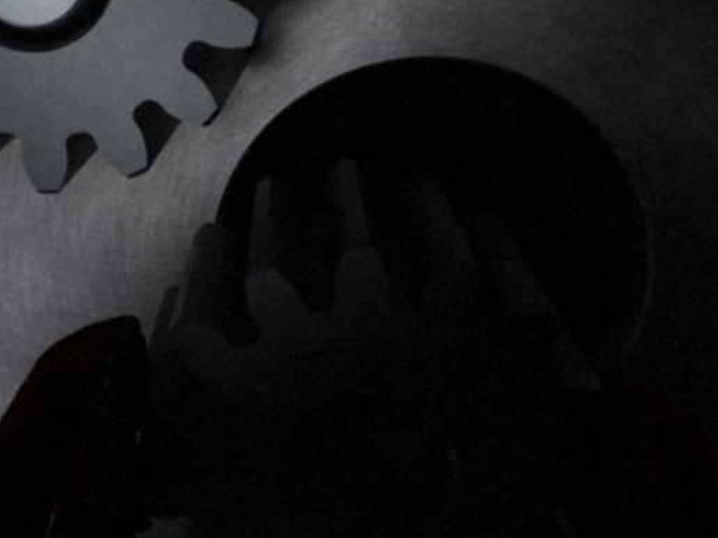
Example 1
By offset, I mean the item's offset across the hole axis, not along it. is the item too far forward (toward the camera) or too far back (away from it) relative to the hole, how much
too far back, 3.8 mm
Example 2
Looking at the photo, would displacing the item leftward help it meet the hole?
No
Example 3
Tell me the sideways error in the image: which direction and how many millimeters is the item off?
Left, 8.9 mm
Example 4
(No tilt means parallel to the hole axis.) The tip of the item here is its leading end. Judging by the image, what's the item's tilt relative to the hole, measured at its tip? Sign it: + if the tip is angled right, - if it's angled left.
-4°
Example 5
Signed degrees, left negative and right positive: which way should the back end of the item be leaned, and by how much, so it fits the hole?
-4°
